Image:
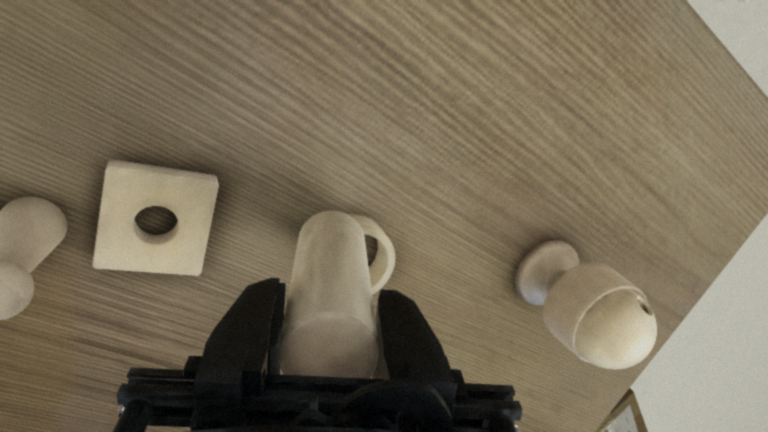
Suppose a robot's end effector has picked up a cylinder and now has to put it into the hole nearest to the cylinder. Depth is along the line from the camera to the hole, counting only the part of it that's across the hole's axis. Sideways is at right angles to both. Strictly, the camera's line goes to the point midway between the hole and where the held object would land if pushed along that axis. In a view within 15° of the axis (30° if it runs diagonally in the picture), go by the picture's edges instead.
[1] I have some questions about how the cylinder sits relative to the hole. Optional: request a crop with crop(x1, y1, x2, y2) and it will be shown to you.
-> crop(200, 130, 500, 430)
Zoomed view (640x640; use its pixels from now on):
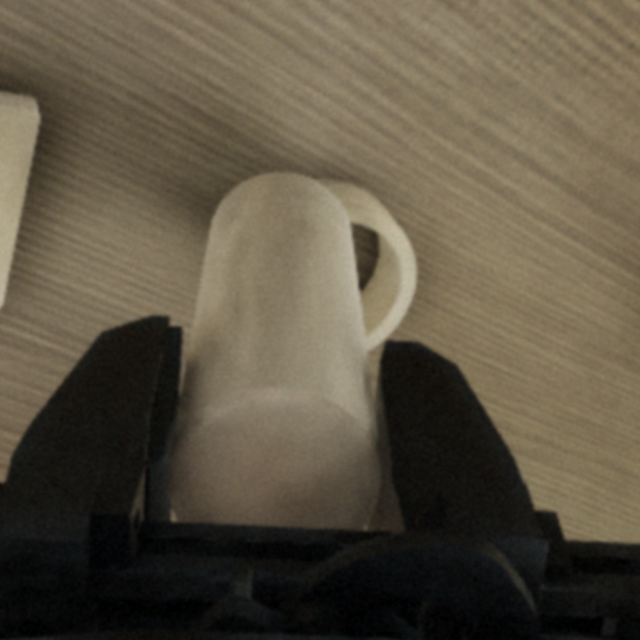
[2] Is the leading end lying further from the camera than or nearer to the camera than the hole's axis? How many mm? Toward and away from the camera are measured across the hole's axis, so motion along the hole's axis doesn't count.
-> 23.3 mm nearer
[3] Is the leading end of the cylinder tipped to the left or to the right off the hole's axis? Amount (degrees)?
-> 11° right
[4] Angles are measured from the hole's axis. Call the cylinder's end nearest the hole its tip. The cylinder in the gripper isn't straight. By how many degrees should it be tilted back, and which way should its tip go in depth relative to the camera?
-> 11°, tip toward the camera
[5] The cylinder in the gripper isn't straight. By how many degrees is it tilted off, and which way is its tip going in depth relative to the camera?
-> 11°, tip away from the camera
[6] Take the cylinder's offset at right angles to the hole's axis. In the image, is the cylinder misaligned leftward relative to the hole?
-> Yes
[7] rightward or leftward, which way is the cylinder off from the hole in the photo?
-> leftward
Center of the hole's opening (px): [332, 288]
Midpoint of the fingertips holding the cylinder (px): [278, 389]
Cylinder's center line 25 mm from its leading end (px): [280, 286]
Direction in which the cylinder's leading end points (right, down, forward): [-0.08, -0.33, 0.94]
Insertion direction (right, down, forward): [-0.33, -0.39, 0.86]
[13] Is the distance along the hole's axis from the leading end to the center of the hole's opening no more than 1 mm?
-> No
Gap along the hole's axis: 8.5 mm
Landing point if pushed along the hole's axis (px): [271, 219]
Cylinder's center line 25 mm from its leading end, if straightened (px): [314, 293]
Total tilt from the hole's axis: 16°
